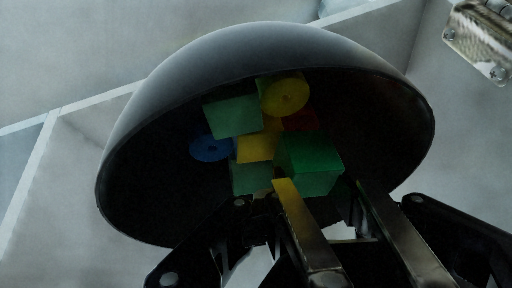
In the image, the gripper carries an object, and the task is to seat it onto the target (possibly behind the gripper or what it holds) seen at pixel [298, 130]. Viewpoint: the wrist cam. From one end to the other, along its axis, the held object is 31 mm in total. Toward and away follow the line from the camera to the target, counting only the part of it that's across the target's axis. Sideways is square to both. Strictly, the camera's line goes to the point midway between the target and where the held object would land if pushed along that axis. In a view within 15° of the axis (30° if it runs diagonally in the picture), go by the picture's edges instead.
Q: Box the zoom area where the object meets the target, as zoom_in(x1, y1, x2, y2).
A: zoom_in(230, 70, 360, 200)
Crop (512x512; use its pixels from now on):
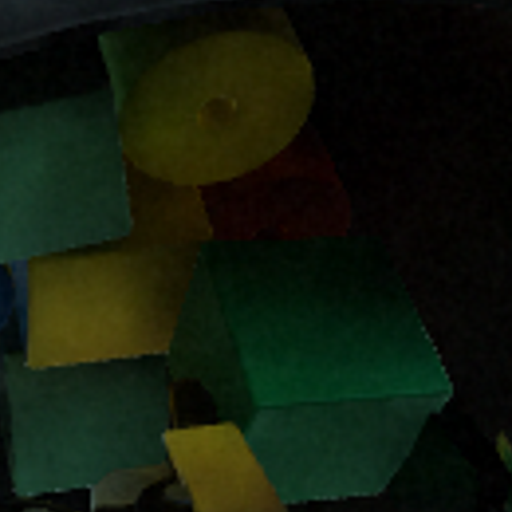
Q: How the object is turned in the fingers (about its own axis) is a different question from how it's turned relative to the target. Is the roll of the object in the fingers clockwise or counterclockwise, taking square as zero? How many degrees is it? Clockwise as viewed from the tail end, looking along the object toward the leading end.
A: Clockwise, 9°
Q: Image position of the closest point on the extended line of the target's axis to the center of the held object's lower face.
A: (296, 307)
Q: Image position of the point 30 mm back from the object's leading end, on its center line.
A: (322, 447)
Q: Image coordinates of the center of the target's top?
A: (269, 238)
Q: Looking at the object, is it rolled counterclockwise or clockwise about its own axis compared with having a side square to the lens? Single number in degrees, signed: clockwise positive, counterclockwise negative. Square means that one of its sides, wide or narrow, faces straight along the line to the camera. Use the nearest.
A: 27
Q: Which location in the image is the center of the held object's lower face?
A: (267, 297)
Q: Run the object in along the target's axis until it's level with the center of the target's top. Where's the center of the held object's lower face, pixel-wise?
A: (241, 227)
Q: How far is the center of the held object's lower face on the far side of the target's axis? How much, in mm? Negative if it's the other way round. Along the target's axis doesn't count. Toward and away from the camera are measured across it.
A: -6
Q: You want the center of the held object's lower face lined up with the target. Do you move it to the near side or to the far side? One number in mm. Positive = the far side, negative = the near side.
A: 6
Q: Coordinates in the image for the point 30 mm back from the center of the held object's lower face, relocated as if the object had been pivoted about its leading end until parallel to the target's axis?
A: (324, 448)
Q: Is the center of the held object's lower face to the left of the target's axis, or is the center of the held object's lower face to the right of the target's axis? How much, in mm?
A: Left, 4 mm
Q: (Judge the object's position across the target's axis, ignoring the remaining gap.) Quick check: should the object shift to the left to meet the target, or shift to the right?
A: It should shift to the right.
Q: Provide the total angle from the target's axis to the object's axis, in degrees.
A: 1°
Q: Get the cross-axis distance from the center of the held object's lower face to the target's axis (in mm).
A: 7 mm
